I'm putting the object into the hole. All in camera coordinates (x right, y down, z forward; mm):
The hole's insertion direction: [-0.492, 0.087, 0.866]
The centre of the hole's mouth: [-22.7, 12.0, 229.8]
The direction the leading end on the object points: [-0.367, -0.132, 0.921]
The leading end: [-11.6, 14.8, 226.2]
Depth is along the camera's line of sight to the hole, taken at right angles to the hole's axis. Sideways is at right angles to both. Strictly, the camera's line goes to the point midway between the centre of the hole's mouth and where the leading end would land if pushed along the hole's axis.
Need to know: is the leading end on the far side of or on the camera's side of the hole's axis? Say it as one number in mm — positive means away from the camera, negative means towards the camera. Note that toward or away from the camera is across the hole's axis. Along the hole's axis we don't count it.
8
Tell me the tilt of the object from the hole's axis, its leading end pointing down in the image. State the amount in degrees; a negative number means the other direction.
-12
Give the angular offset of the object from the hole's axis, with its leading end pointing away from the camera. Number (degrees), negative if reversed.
9
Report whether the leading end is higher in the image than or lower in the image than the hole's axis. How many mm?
Lower, 4 mm
